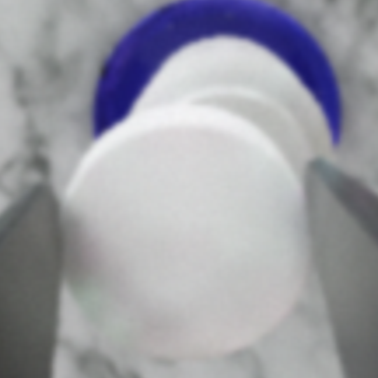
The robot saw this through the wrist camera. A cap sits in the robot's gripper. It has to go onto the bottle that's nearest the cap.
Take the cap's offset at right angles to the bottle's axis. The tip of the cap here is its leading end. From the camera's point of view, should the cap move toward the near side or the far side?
Toward the near side.
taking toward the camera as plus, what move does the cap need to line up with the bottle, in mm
+2.6 mm
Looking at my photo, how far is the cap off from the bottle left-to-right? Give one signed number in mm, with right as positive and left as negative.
-8.3 mm
